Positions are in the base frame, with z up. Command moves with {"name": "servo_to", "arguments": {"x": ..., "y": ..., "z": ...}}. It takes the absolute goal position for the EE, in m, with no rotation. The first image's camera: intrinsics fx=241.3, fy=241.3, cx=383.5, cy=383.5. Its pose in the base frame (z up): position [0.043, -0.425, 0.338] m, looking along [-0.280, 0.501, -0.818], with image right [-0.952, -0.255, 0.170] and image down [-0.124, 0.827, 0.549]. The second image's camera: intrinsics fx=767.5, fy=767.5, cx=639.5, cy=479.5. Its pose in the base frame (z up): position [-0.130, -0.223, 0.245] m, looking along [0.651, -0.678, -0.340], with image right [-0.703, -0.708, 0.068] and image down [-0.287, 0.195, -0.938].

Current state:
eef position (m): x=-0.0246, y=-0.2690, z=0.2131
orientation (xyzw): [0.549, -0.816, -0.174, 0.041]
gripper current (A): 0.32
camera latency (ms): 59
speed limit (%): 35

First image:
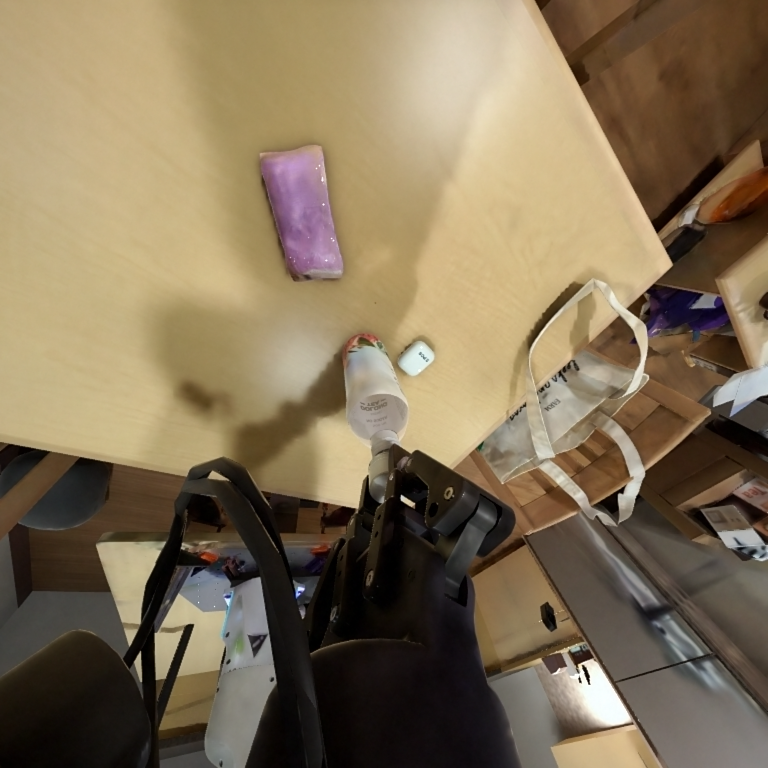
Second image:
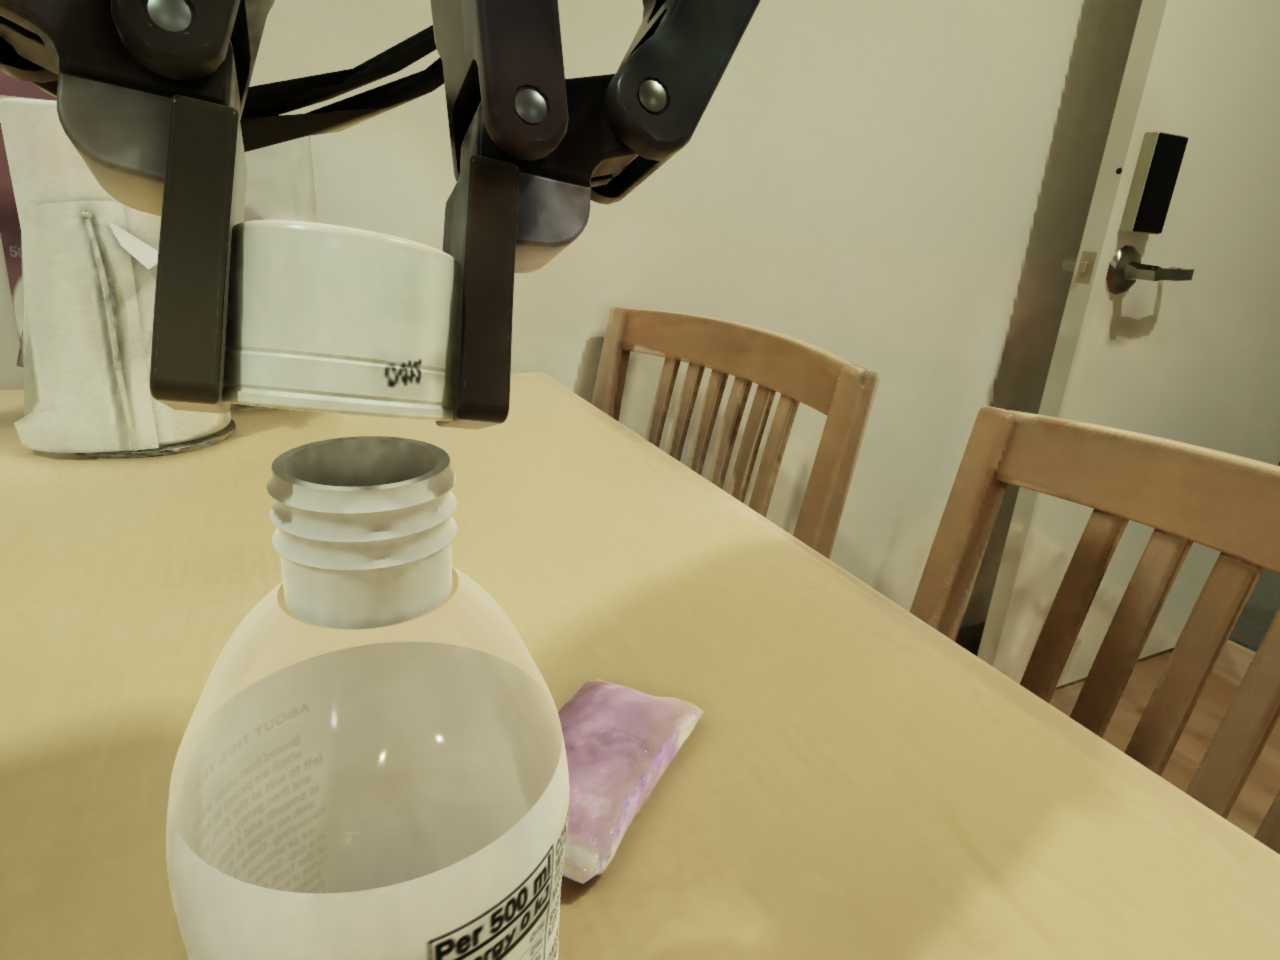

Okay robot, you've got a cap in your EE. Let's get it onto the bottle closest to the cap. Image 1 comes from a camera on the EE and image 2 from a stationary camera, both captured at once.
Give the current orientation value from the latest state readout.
[0.549, -0.816, -0.174, 0.041]
